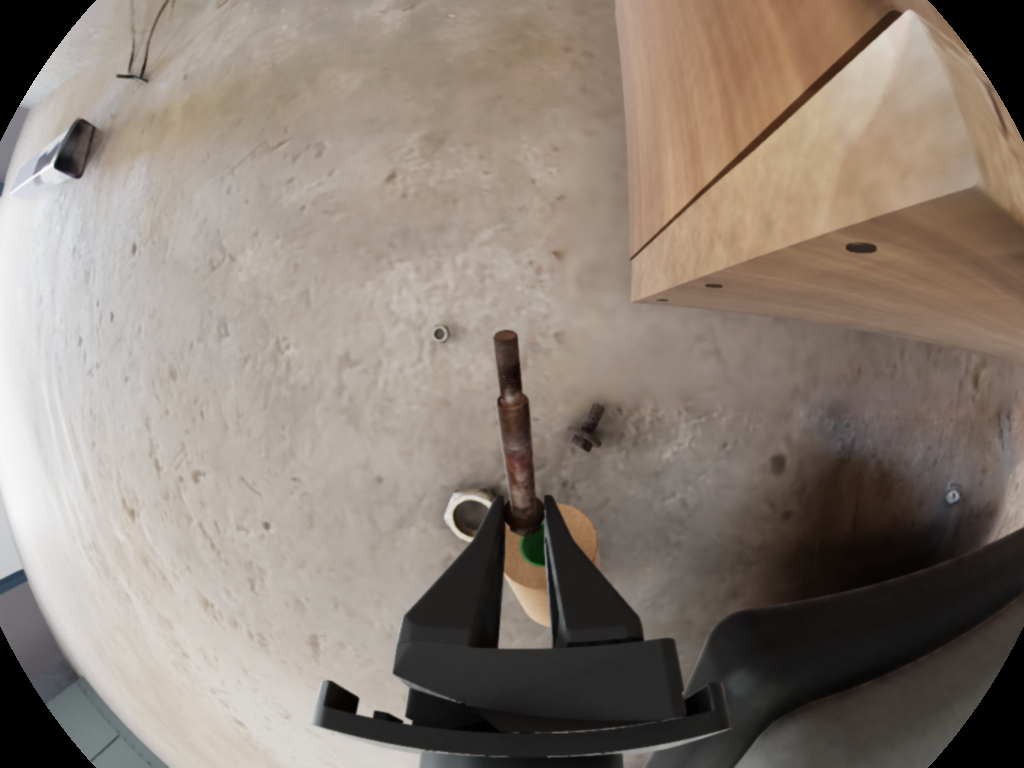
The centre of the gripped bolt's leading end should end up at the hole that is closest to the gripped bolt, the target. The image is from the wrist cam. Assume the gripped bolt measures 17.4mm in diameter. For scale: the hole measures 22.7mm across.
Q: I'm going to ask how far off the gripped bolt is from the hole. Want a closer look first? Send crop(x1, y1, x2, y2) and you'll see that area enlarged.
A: crop(430, 430, 640, 640)
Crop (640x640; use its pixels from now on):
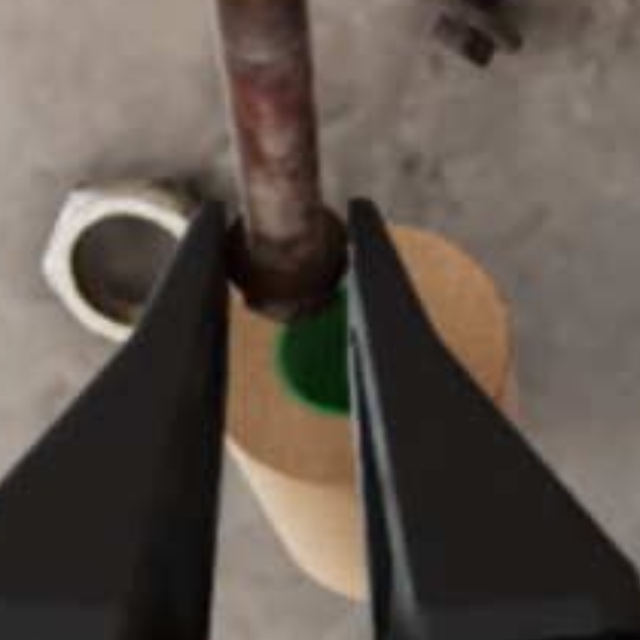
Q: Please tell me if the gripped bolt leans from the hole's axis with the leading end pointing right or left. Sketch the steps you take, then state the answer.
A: Leading end at (291, 287)
50 mm back along its center line: (264, 40)
If it were straight, that would be at (206, 48)
The difference has a component of 57.8 px right
At about 9.04 px/mm, that's 57.8 / 9.04 = 6.4 mm
Its rear end leans asin(6.4 / 50) = 7° that way, so its leading end points left
Answer: Left
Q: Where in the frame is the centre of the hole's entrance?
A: (353, 346)
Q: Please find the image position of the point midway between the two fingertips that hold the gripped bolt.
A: (287, 226)
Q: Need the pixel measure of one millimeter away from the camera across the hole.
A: 5.5
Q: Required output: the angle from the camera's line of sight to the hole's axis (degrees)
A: 30°
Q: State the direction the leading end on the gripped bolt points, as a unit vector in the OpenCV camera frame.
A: [0.08, 0.80, 0.59]
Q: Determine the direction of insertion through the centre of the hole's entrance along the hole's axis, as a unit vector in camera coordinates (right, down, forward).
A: [0.21, 0.78, 0.58]
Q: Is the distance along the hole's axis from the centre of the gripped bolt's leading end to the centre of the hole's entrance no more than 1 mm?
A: No
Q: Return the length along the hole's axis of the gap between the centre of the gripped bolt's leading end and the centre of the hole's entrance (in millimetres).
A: 20.6 mm
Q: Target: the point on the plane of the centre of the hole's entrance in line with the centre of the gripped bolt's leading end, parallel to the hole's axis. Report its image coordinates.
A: (316, 355)
